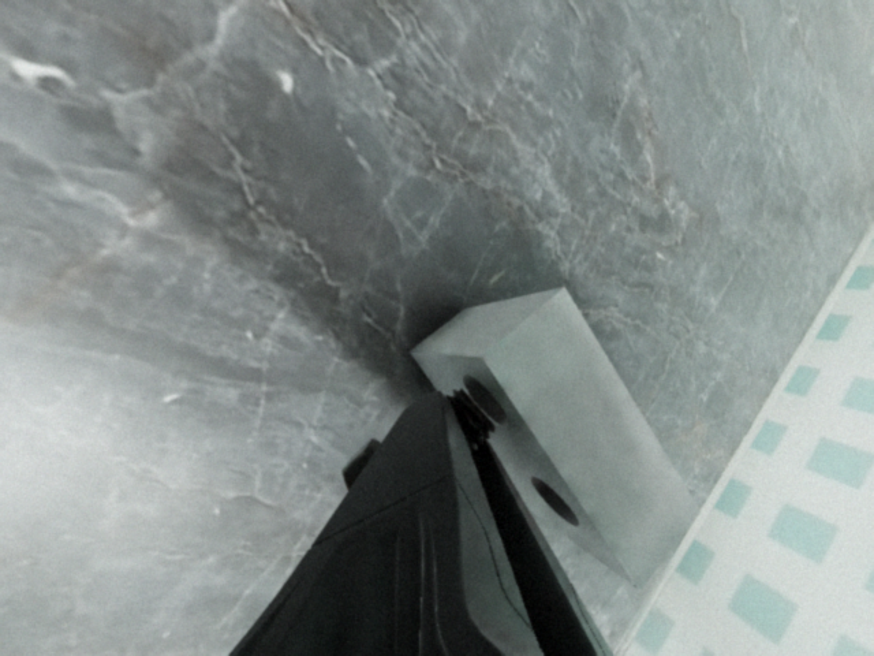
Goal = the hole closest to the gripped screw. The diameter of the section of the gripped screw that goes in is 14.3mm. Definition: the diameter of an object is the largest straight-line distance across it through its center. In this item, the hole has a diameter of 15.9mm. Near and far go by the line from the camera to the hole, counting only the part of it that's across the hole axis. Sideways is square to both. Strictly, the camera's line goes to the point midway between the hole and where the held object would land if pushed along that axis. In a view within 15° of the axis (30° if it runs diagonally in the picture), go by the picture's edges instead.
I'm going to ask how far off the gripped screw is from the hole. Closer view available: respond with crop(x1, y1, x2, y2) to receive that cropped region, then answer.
crop(430, 310, 570, 450)
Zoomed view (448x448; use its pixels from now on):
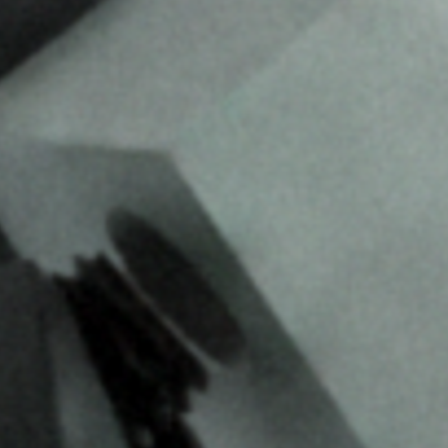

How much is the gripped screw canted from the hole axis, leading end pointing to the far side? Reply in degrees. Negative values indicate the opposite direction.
-15

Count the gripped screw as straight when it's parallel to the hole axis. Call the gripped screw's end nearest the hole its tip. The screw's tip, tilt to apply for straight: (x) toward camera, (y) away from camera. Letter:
y

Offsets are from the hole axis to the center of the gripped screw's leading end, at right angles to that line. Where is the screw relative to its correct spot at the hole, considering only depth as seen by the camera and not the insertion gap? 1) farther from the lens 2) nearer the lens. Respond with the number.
2

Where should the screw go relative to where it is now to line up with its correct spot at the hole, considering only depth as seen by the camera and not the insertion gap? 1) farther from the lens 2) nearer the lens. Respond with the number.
1
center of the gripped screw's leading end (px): [157, 312]
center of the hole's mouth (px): [174, 289]
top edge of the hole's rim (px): [106, 211]
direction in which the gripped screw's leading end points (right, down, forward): [0.75, -0.66, 0.04]
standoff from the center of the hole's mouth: 3 mm
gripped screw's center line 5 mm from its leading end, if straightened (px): [107, 355]
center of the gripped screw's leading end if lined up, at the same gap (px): [147, 312]
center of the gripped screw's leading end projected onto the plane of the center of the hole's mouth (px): [184, 287]
